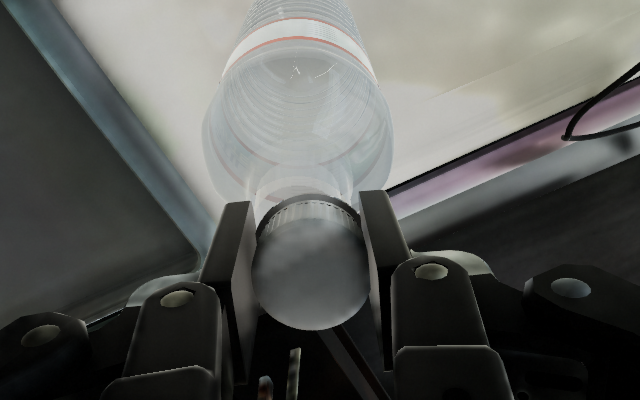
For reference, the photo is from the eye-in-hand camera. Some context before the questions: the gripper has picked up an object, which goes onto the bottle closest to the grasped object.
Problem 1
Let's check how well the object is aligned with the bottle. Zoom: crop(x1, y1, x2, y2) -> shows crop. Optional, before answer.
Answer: crop(220, 120, 430, 330)
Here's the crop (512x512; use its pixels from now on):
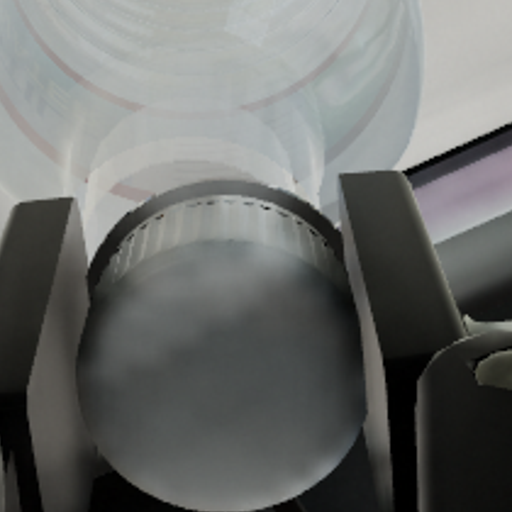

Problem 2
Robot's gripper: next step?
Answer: Tilt the object's tail end 13° away from the camera, pivoting on its leading end. Move the object 3.3 mm left and 1.9 mm towards the camera. Then guide it straight on.
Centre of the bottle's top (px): [190, 256]
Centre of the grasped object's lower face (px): [224, 312]
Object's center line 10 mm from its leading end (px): [224, 354]
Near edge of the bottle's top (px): [189, 158]
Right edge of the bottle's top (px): [302, 256]
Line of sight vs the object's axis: 22°
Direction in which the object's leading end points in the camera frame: [-0.01, -0.29, 0.96]
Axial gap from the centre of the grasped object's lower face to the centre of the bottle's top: 6.9 mm
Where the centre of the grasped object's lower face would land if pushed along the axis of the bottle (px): [223, 272]
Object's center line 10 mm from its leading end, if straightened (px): [226, 376]
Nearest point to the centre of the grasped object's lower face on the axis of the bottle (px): [190, 296]
